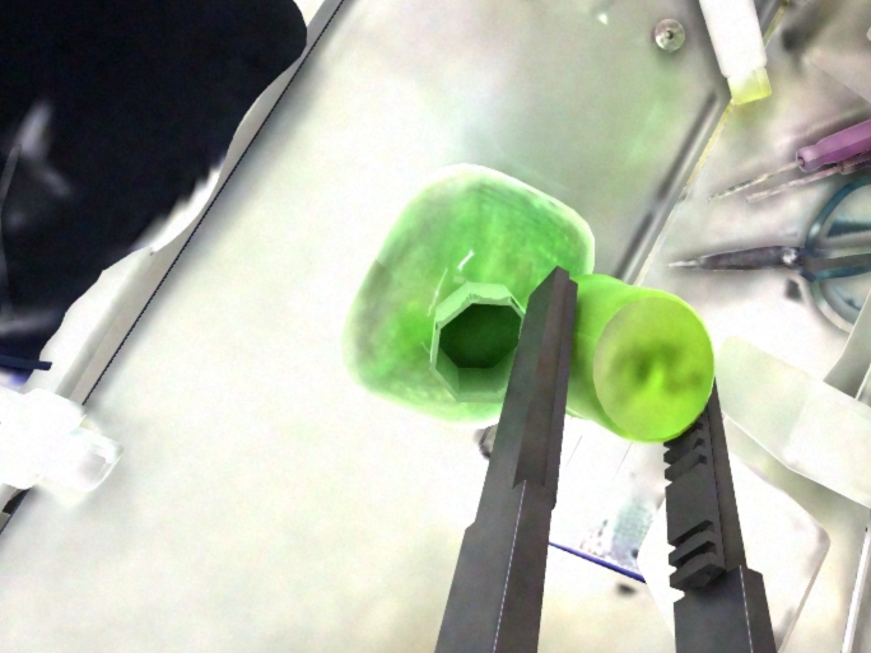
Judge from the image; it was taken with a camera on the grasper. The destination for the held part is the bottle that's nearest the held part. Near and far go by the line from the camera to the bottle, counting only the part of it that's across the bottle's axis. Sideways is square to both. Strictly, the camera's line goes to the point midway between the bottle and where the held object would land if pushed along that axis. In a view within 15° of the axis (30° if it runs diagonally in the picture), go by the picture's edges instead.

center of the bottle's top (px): [486, 350]
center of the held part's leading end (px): [592, 344]
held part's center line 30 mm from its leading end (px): [646, 354]
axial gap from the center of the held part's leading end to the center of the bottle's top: 16.2 mm
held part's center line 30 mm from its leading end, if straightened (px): [623, 378]
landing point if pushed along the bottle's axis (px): [579, 329]
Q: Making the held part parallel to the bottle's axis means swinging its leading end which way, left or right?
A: right
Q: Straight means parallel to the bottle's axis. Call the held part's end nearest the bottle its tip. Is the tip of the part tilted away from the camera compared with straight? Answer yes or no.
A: yes
